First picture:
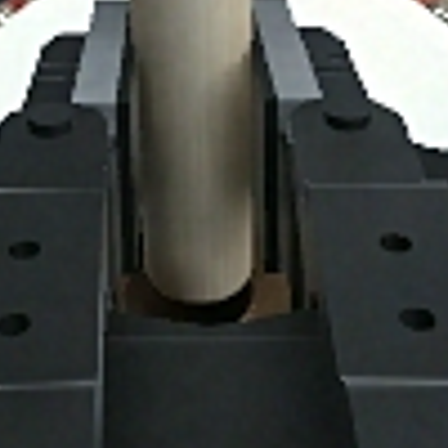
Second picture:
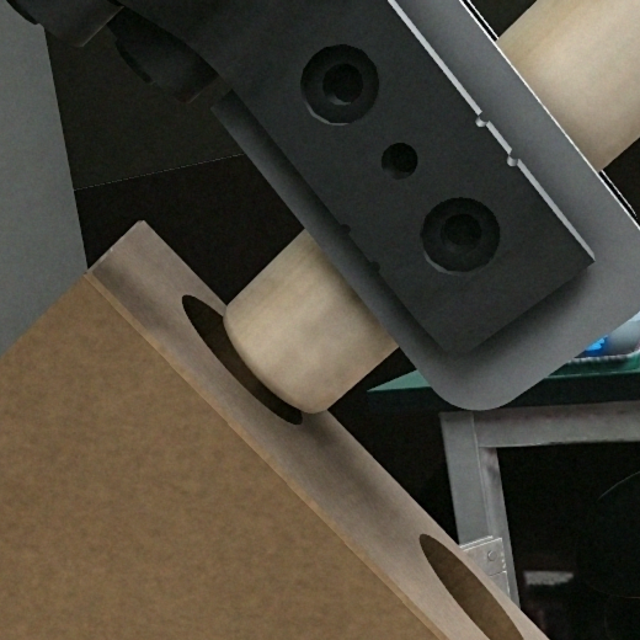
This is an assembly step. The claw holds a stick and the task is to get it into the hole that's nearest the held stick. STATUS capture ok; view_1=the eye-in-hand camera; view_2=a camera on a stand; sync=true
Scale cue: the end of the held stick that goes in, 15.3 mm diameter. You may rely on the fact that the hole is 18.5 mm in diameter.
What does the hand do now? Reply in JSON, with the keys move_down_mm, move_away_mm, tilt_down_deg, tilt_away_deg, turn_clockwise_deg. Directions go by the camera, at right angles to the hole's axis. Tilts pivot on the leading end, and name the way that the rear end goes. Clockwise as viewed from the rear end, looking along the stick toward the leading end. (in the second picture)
{"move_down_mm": -2.3, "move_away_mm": 1.9, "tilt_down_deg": 1, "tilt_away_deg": 6, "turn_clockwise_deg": 0}
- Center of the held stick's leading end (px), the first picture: (198,270)
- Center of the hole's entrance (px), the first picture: (186,295)
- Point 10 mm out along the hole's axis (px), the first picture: (178,234)
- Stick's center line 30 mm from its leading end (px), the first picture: (193,82)
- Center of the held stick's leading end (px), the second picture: (268,364)
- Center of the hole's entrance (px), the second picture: (242,359)
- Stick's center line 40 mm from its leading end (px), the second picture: (574,82)
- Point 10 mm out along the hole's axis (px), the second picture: (312,295)
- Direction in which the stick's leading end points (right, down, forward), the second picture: [-0.66, 0.63, 0.40]
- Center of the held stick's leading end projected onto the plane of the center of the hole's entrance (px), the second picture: (254,377)
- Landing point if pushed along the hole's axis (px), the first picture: (199,282)
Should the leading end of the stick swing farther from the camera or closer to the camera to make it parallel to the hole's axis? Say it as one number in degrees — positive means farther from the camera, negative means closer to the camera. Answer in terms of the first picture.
-1
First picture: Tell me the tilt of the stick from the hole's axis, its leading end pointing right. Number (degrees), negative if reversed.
-6
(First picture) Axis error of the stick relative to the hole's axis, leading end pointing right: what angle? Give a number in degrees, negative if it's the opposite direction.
-6
